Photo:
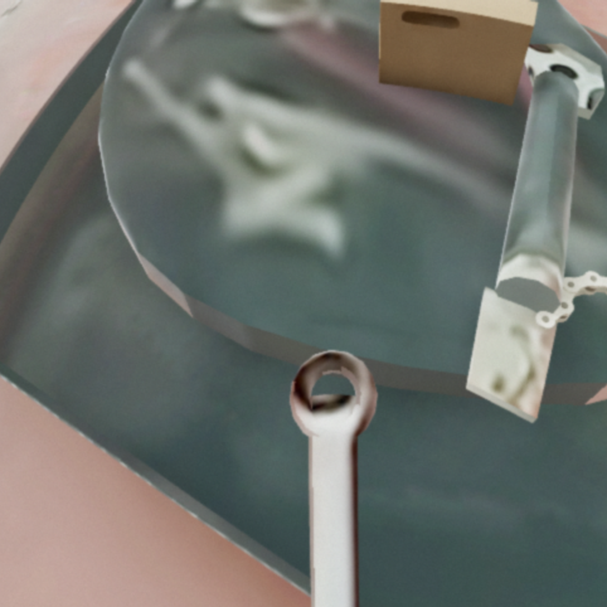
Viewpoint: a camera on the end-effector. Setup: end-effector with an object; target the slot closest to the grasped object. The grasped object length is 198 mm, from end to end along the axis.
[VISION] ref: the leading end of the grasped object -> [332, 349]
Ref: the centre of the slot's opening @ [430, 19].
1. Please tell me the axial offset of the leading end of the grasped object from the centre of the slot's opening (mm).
202.2
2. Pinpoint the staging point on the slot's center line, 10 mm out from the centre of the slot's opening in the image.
[426, 28]
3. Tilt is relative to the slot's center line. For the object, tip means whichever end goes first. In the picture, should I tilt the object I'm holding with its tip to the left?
No
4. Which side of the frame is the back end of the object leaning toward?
Right
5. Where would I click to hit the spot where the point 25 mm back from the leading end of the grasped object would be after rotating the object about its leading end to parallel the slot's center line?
[313, 423]
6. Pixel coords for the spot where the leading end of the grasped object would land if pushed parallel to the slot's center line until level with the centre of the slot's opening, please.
[441, 22]
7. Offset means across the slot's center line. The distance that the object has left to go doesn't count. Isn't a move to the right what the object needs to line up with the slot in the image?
No
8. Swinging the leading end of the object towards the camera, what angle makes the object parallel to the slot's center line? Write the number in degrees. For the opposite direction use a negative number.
-11
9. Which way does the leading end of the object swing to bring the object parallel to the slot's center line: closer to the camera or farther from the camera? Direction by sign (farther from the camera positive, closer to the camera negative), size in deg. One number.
11
